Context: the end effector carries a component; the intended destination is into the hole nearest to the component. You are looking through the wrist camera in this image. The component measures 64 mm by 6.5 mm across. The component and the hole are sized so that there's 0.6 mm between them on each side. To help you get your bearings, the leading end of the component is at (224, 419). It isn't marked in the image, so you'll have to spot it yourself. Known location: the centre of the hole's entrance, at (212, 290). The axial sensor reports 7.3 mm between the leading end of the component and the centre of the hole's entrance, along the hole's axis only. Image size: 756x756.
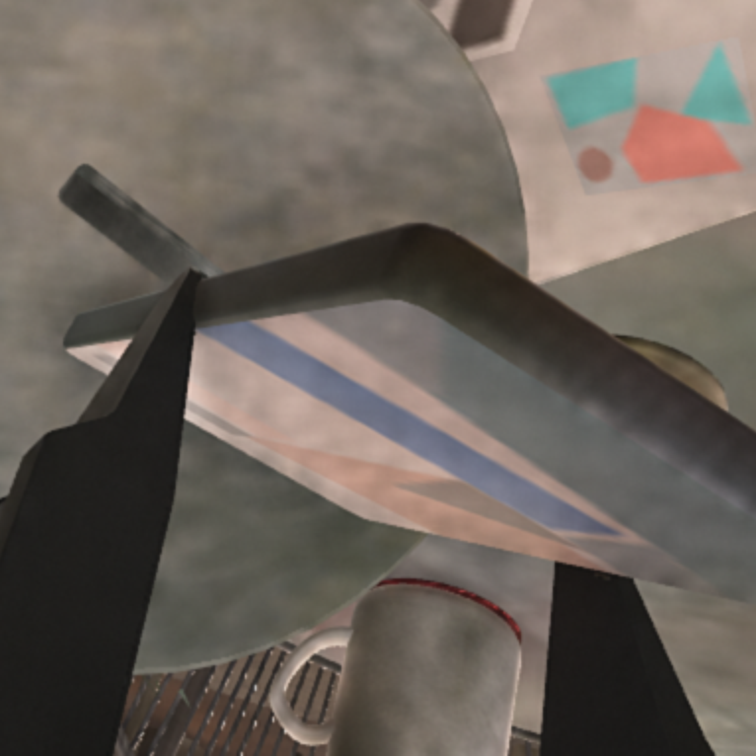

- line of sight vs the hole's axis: 21°
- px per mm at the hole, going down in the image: 5.6
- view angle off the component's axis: 22°
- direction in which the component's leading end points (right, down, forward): [-0.42, 0.23, 0.88]
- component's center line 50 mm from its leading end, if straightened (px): (354, 533)
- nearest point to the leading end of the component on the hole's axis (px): (225, 297)
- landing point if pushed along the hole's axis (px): (210, 407)
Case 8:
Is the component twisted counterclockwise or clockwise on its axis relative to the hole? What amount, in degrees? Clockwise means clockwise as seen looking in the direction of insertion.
counterclockwise, 6°
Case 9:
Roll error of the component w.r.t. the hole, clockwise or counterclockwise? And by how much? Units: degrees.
counterclockwise, 6°
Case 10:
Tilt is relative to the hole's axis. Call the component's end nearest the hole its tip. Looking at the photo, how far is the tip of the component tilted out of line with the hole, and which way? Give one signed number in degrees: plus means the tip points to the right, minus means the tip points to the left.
-3°
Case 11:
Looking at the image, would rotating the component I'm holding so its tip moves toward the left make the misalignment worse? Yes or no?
Yes
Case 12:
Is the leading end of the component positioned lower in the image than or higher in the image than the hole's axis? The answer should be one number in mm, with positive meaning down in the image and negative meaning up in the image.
21.0
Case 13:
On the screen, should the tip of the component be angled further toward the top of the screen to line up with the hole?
Yes
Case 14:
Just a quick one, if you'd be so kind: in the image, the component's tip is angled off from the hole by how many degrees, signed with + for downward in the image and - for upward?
+14°
